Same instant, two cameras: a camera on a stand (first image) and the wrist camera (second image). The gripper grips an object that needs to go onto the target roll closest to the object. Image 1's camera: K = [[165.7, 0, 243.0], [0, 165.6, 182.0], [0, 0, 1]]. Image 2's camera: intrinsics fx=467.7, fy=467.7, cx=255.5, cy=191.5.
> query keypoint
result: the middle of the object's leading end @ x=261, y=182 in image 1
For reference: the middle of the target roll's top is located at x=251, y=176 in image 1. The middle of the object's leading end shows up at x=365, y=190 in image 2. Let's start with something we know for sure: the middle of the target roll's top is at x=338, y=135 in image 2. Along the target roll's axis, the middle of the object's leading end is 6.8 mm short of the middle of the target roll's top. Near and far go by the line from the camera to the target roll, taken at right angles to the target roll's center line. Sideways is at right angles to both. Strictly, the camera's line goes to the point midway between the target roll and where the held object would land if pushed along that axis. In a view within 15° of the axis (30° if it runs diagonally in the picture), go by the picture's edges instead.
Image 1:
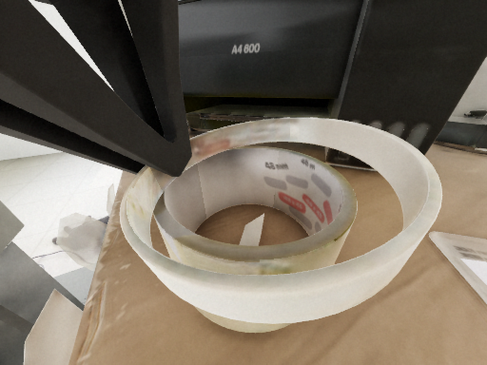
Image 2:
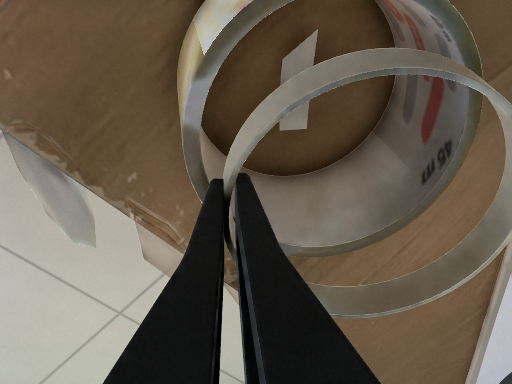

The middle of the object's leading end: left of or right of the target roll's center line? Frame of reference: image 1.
right

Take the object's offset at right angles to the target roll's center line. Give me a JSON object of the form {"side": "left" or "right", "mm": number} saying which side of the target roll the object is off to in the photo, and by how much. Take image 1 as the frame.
{"side": "right", "mm": 4}

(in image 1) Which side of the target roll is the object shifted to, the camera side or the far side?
The camera side, 16 mm.

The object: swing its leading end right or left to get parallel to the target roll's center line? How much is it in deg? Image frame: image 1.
left, 8°

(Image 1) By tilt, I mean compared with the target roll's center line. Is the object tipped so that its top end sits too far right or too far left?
left

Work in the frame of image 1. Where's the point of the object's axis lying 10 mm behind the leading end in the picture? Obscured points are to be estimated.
x=258, y=158

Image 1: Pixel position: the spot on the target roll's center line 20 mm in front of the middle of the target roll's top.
x=252, y=135

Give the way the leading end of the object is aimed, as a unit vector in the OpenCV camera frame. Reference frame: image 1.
[0.15, 0.82, 0.55]

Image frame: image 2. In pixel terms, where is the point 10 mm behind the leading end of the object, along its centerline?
x=374, y=211

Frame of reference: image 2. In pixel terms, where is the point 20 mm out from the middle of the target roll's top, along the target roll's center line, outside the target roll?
x=363, y=167

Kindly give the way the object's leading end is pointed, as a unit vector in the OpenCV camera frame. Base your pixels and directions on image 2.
[-0.05, -0.58, 0.82]

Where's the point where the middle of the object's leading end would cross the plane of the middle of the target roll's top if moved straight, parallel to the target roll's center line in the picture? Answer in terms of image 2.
x=357, y=179

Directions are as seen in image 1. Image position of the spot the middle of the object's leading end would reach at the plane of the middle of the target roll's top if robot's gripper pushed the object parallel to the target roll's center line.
x=260, y=196
